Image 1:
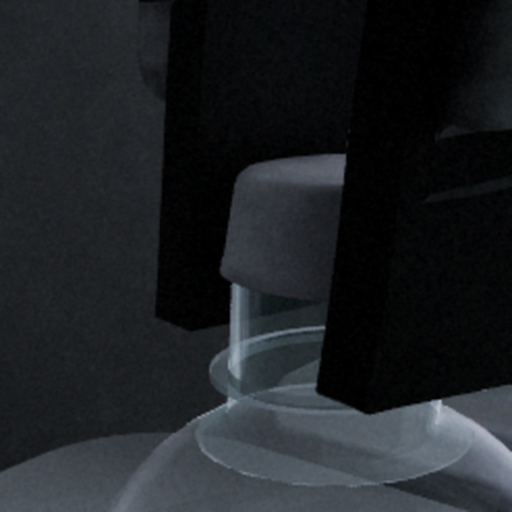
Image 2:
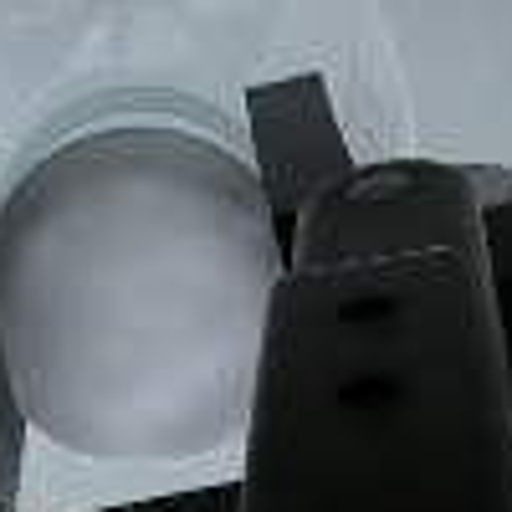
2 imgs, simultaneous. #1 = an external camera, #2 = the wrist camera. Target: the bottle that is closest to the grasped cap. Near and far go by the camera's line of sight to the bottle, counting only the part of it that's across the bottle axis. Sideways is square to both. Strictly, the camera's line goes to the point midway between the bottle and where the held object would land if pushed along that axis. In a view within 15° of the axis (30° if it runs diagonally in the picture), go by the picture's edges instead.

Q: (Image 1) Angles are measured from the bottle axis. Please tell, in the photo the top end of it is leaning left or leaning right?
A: right
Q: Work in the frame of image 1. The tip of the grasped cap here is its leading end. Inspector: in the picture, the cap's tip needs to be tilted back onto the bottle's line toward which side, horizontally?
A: Right
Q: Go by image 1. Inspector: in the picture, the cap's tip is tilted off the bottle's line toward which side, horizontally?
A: Left
